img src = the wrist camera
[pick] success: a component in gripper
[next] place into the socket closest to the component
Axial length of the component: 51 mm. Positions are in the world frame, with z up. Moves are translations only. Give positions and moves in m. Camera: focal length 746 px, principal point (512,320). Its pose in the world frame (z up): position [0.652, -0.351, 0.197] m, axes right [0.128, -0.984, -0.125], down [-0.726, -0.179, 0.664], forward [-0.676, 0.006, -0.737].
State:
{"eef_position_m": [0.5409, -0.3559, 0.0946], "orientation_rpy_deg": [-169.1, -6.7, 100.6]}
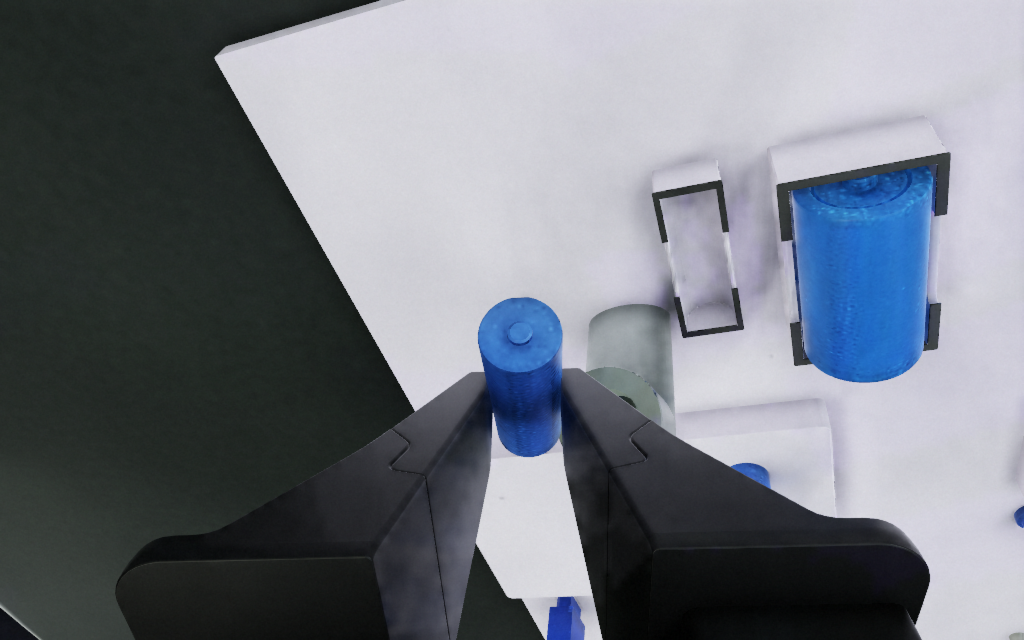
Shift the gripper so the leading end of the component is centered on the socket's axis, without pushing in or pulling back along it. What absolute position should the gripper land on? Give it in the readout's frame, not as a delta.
[0.5483, -0.3674, 0.0918]
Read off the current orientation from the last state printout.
[-169.1, -6.7, 100.6]
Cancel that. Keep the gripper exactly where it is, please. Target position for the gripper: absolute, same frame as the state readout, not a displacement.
[0.5409, -0.3559, 0.0946]
